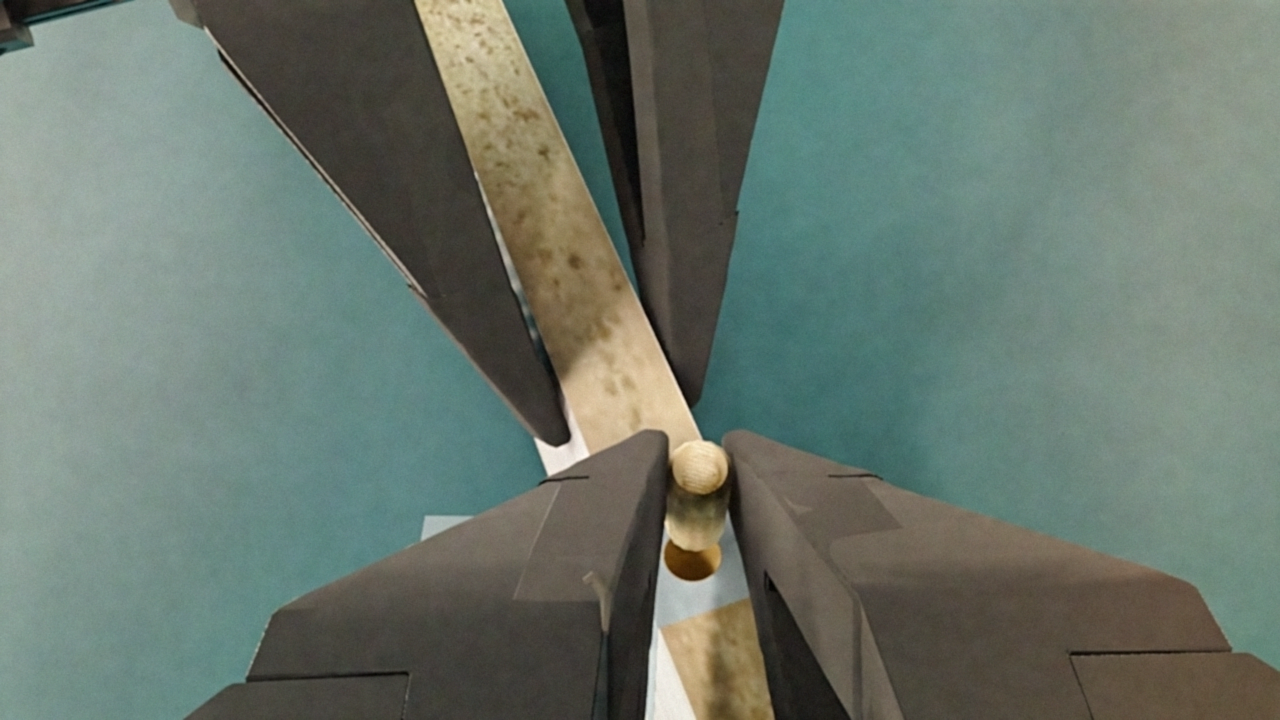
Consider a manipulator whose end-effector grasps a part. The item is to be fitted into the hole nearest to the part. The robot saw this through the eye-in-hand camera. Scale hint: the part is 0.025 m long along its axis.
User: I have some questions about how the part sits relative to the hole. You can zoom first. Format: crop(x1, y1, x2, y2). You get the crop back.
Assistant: crop(570, 350, 840, 620)
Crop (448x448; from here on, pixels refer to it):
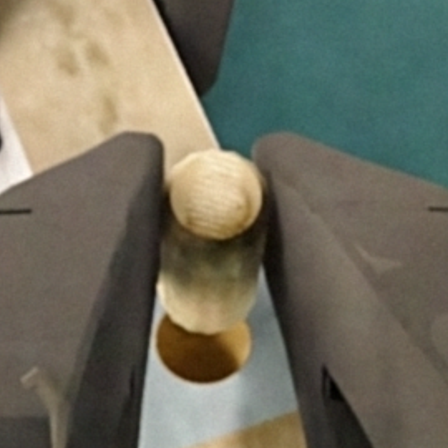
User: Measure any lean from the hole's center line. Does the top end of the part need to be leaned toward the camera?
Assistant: No
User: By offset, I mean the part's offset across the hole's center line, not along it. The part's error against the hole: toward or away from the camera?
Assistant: Away
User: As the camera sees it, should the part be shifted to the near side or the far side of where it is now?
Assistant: the near side
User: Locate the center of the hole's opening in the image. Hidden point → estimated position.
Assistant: (202, 340)
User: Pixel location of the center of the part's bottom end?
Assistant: (207, 290)
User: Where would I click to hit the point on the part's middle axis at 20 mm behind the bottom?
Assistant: (214, 216)
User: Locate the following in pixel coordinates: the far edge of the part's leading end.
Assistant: (209, 243)
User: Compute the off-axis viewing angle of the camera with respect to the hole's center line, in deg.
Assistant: 26°
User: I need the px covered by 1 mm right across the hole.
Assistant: 12.1
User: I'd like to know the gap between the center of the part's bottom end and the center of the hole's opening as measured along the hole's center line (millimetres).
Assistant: 5 mm
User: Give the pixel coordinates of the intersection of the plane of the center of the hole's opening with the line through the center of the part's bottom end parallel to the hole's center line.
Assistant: (205, 320)
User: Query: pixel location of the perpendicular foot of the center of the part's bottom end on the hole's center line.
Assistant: (204, 311)
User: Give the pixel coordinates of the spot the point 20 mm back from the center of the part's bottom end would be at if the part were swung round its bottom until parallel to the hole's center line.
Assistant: (214, 164)
